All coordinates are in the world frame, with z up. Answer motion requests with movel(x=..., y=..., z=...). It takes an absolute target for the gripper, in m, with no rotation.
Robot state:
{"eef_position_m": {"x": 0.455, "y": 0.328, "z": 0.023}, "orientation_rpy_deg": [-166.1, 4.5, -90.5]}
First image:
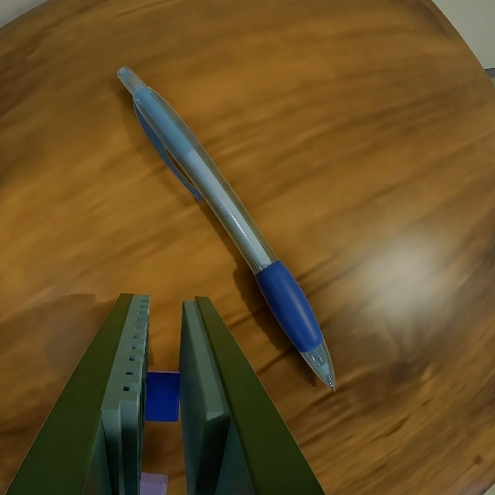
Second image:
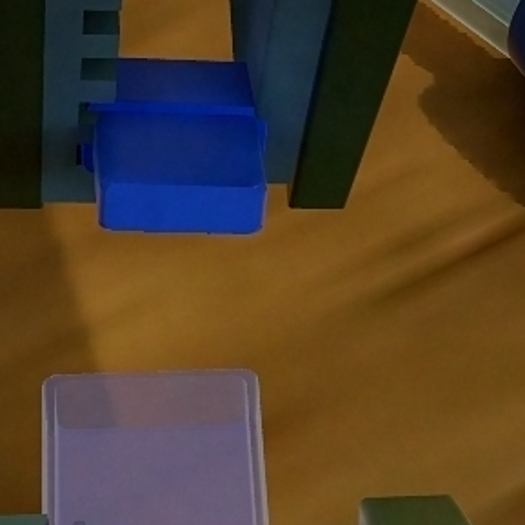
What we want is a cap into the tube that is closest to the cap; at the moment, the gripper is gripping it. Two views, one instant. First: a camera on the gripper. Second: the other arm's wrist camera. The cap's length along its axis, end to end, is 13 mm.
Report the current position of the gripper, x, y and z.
{"x": 0.455, "y": 0.328, "z": 0.023}
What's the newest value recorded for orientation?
[-166.1, 4.5, -90.5]
